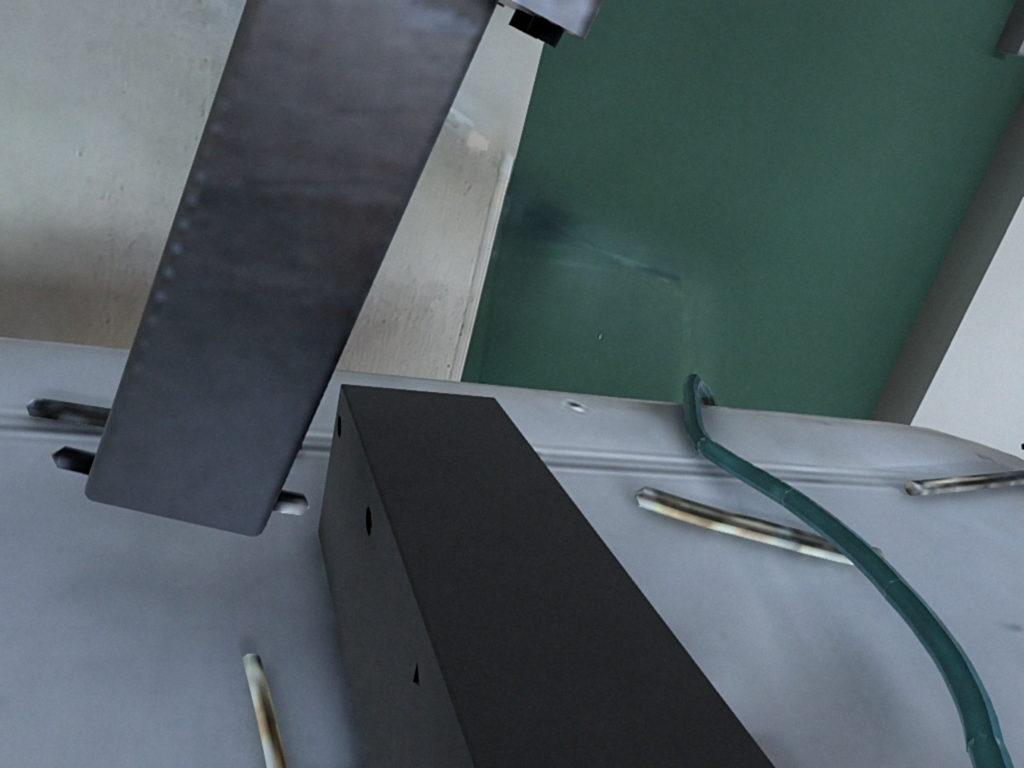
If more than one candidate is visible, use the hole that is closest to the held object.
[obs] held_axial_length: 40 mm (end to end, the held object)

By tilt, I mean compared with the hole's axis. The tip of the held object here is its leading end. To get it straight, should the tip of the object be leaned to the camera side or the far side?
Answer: Lean it 4.6° to the camera side.
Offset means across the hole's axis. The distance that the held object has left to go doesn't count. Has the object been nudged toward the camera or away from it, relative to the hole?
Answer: Away from it
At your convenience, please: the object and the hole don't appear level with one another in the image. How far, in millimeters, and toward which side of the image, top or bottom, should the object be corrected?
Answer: Toward the bottom, 2.1 mm
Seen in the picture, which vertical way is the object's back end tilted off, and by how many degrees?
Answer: Up, 8.5°
